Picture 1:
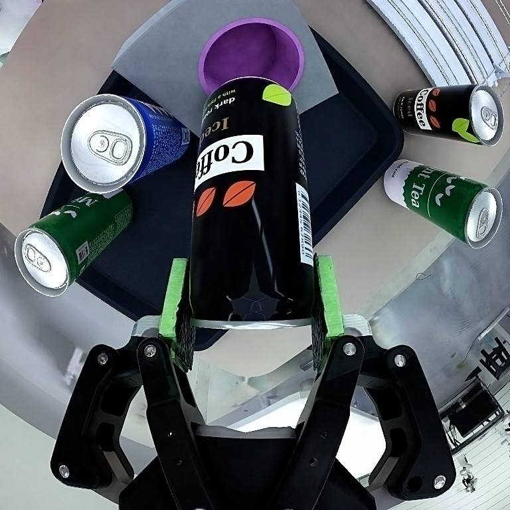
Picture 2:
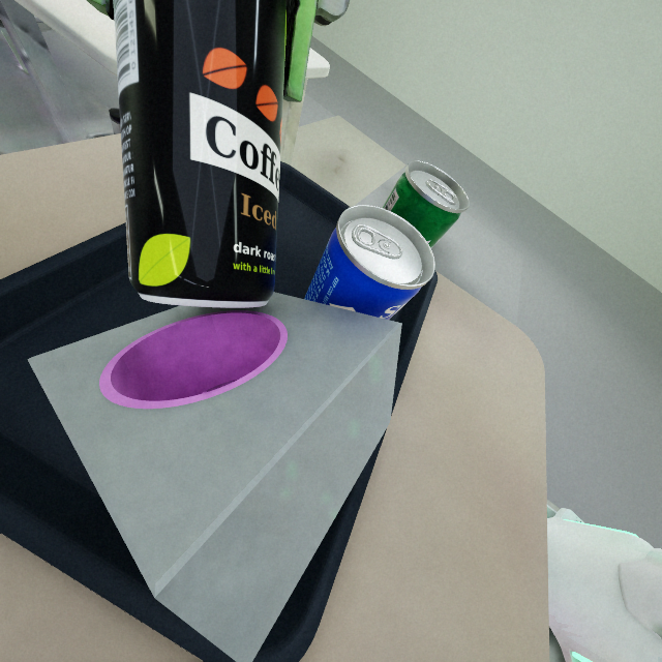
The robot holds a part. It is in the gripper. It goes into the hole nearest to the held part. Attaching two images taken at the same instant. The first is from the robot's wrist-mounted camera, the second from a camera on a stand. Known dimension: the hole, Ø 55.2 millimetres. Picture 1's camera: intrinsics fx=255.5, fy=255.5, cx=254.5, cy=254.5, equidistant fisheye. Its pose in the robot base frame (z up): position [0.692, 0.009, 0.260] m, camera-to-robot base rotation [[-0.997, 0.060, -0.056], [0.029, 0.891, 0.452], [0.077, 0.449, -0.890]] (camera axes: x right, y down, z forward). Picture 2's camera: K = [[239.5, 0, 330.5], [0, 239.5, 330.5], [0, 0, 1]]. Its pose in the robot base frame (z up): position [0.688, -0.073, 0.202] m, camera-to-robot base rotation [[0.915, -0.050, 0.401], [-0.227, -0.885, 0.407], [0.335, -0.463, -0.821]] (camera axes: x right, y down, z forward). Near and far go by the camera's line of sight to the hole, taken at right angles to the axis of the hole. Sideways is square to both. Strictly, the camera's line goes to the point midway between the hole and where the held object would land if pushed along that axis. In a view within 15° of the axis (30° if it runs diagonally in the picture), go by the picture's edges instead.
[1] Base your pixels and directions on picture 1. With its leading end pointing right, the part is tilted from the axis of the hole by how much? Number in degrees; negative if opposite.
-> 20.1

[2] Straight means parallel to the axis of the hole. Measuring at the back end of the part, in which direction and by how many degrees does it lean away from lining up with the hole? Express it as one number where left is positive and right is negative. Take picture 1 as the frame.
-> +20.1°

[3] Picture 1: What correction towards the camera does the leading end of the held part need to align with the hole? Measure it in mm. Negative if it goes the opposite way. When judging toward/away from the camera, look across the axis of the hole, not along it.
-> 16.6

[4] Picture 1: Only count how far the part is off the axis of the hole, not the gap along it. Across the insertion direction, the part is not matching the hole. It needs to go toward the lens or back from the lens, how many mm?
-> Toward the lens, 16.6 mm.

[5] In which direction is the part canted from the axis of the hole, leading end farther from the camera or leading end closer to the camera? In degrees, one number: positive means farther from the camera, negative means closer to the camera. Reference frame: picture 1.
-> -6.5

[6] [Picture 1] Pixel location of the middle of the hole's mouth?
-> (253, 67)

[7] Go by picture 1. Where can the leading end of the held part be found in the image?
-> (250, 106)

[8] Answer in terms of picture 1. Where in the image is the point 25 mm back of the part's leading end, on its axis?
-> (250, 138)

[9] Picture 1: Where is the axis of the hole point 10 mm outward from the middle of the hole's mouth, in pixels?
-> (258, 73)

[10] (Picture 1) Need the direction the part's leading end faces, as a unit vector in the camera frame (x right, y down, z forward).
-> [-0.01, -0.98, 0.21]

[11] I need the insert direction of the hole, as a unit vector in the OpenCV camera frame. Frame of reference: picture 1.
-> [-0.27, -0.86, 0.44]

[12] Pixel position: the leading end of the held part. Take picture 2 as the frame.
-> (210, 301)

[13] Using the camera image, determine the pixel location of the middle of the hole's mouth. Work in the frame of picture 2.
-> (204, 345)

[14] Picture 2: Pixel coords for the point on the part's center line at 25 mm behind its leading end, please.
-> (210, 240)

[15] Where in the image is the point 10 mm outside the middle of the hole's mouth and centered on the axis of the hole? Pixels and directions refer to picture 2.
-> (196, 321)

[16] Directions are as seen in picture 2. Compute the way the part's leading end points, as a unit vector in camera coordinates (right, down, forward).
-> [-0.09, 0.98, 0.17]

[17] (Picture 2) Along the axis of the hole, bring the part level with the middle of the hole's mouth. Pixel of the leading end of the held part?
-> (215, 319)

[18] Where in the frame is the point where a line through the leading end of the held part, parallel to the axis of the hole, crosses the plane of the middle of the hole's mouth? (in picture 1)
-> (247, 99)
